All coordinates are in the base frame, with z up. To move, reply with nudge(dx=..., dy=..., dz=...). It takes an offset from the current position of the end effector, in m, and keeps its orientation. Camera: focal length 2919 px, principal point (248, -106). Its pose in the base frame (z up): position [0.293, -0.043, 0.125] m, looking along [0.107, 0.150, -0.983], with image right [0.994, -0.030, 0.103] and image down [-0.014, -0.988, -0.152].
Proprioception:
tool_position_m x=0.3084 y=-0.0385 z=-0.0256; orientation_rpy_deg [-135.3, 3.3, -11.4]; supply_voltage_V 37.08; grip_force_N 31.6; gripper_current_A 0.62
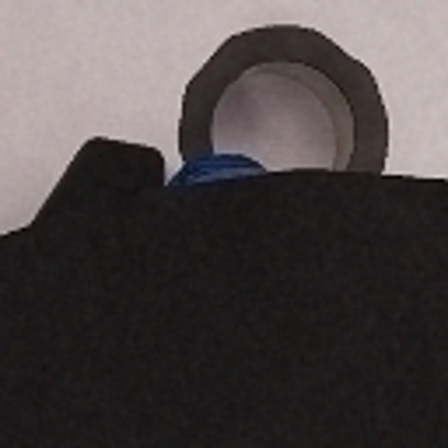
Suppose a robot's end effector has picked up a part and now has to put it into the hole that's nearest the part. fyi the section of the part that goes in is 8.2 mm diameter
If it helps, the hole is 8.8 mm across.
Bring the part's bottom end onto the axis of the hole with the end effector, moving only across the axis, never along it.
nudge(dx=0.0040, dy=0.0053, dz=0.0000)
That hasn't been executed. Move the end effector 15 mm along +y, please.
nudge(dx=0.0000, dy=0.0150, dz=0.0000)
